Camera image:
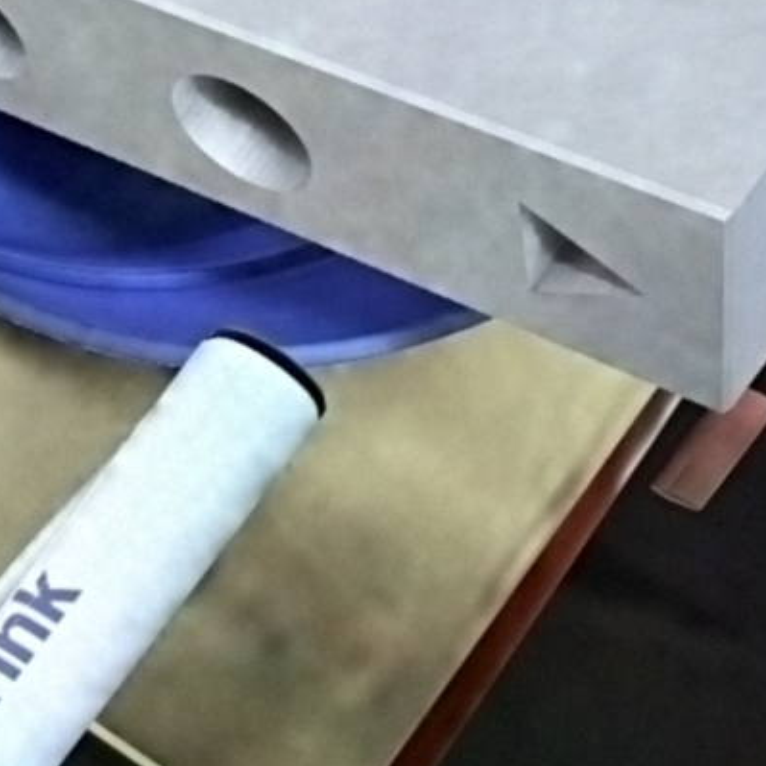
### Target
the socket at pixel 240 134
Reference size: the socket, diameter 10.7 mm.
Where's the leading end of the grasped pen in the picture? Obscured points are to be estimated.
[273, 365]
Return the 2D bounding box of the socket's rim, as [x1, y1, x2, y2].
[172, 74, 311, 191]
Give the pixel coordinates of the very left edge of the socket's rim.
[174, 85]
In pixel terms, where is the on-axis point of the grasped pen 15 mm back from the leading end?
[119, 568]
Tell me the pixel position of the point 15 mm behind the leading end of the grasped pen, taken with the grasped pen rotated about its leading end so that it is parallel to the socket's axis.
[123, 562]
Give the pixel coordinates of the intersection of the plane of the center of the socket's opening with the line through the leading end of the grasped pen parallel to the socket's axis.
[423, 167]
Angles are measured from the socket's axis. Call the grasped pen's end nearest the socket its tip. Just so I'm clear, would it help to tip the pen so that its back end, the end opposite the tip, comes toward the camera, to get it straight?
Yes
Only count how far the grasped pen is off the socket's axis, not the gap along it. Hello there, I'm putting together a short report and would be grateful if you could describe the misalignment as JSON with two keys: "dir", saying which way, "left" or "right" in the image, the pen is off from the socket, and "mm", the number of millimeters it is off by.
{"dir": "right", "mm": 10.3}
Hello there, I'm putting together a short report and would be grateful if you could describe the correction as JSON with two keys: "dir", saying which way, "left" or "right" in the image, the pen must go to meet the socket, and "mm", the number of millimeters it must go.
{"dir": "left", "mm": 10.3}
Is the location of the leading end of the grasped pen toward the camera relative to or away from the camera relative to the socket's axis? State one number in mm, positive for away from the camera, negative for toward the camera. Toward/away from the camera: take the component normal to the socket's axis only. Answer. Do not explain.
-10.5
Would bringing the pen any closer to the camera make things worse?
Yes
